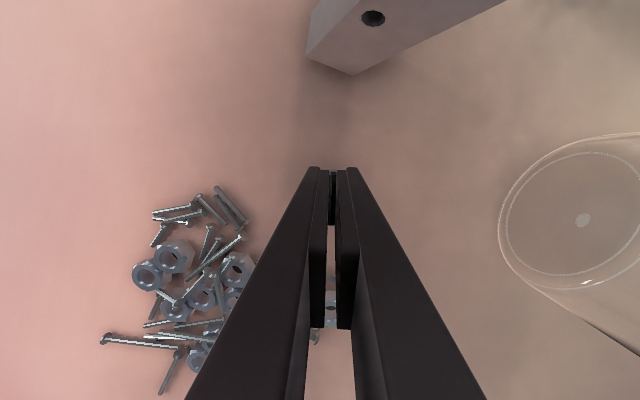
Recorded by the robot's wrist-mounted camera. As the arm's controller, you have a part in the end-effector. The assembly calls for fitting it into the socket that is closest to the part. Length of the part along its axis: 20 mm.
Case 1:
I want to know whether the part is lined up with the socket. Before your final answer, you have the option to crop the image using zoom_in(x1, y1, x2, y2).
zoom_in(160, 0, 520, 360)
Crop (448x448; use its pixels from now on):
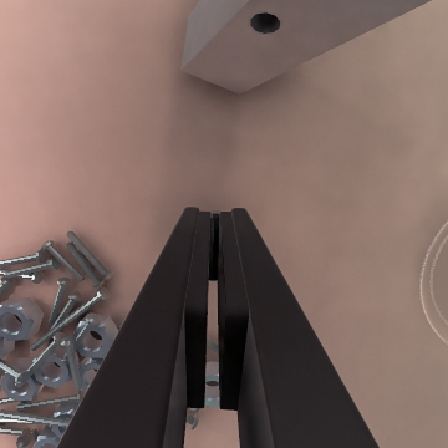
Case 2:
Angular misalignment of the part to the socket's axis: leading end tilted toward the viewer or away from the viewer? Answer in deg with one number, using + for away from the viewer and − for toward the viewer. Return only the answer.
9.7
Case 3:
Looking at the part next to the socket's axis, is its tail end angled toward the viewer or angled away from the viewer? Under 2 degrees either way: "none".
toward
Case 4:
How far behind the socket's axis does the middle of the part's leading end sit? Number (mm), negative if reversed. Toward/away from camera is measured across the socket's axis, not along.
5.2
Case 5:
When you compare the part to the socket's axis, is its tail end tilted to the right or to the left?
right
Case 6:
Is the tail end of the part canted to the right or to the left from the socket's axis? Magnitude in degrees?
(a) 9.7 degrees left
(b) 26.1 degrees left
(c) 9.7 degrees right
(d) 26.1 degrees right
c
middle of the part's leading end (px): (215, 209)
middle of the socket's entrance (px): (265, 23)
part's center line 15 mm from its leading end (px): (213, 262)
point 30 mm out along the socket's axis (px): (236, 160)
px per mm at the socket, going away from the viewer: 3.0
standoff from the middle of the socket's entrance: 43.3 mm
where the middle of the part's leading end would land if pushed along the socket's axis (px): (249, 35)
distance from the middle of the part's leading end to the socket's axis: 6.1 mm
